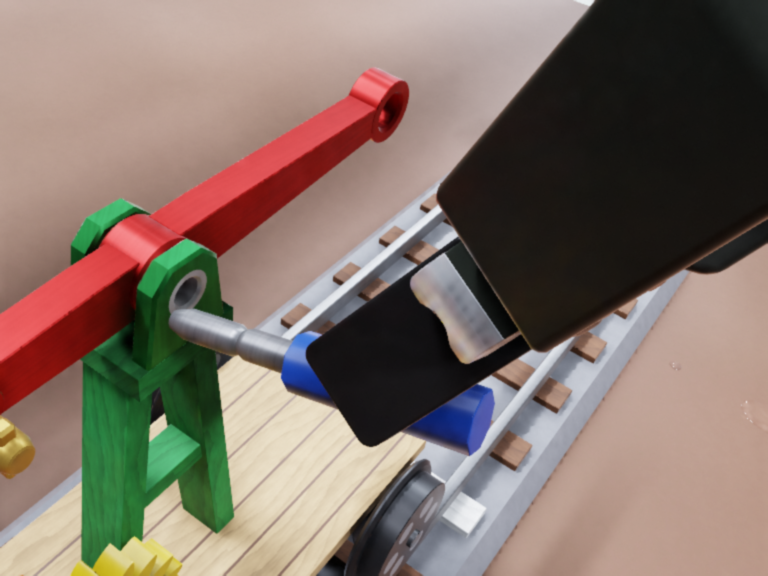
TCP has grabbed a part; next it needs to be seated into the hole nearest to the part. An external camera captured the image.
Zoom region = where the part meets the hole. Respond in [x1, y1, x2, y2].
[80, 230, 280, 430]
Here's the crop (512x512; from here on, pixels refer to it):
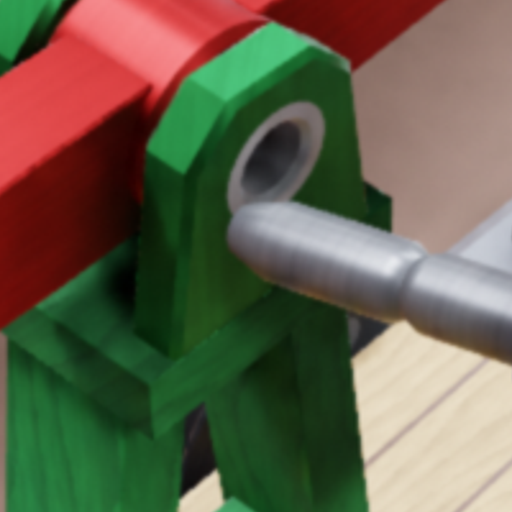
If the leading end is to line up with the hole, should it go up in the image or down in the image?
Up
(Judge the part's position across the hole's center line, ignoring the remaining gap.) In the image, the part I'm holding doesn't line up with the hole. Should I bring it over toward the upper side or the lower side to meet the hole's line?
upper
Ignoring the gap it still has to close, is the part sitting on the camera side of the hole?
Yes
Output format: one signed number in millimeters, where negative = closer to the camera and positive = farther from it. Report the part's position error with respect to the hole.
-5.8
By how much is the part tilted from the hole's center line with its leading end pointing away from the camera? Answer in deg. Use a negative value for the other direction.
7.1
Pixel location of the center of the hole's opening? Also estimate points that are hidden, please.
(275, 161)
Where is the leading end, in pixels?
(244, 229)
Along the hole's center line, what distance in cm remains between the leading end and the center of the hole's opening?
0.46 cm
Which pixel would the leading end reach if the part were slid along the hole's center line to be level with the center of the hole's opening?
(204, 203)
